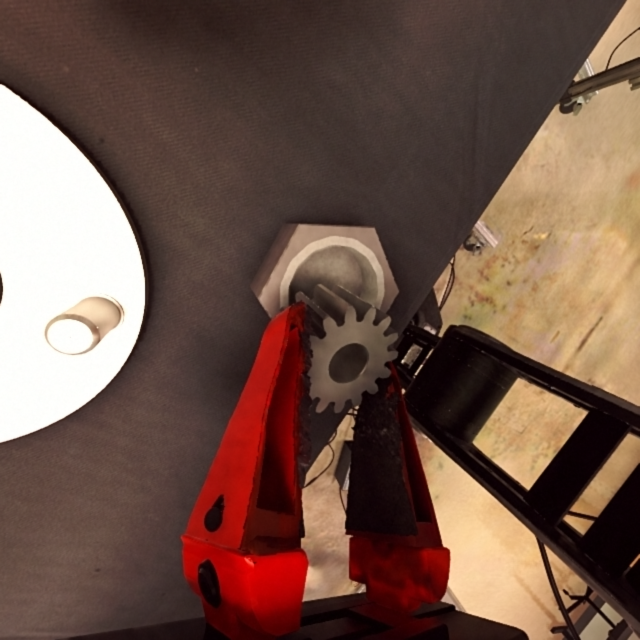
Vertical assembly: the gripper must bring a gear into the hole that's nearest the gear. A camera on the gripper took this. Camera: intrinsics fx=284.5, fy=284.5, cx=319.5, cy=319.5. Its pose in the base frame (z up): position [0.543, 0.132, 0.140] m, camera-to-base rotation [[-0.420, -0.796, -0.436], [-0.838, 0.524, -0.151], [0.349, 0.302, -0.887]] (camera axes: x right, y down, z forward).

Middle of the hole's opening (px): (335, 295)
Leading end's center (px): (319, 332)
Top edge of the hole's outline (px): (336, 244)
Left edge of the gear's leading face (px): (269, 341)
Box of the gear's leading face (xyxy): [270, 283, 362, 376]
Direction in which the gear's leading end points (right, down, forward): [-0.41, -0.39, 0.83]
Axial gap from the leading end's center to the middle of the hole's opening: 10 mm
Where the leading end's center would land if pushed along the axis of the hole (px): (311, 325)
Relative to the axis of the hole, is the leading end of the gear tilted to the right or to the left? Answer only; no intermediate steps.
Left
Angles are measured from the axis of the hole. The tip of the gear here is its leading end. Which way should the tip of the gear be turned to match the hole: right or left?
Right
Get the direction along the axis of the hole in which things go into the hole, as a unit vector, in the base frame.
[0.00, 0.00, -1.00]
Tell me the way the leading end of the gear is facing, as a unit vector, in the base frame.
[0.12, 0.01, -0.99]
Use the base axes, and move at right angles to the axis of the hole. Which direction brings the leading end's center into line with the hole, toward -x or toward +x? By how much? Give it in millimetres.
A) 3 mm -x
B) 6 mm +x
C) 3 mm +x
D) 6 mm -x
B
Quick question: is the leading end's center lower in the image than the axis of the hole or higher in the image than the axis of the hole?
Lower
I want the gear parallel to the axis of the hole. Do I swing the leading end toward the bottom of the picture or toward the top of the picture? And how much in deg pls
6 degrees down
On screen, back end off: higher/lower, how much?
Lower, 6°
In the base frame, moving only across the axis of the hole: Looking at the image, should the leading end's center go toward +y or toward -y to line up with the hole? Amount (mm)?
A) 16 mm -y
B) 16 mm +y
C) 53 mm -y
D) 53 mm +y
A
